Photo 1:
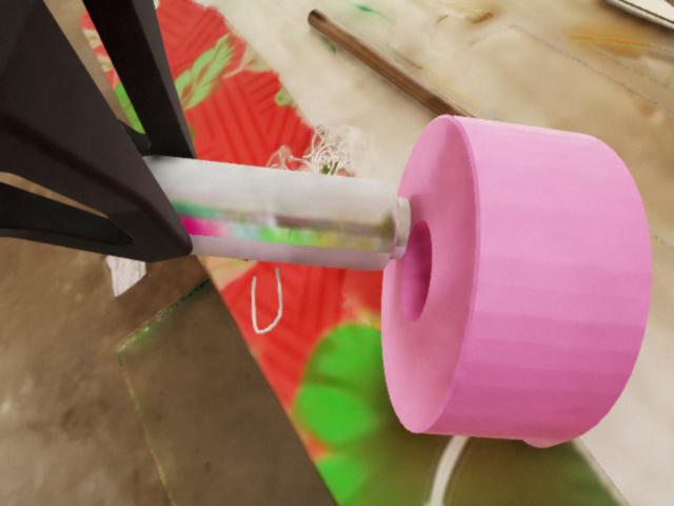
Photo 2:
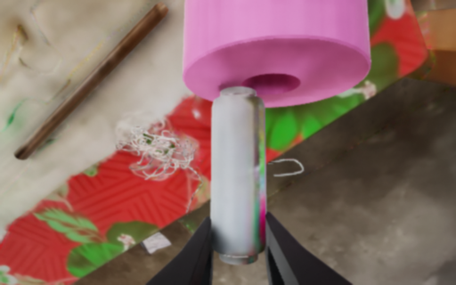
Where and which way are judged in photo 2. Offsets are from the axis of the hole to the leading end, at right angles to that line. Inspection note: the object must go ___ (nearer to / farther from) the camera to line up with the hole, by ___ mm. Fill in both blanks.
Nearer to, 3 mm
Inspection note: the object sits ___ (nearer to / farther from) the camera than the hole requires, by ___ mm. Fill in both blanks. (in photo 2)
Farther from, 3 mm
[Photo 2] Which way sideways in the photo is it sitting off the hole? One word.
left
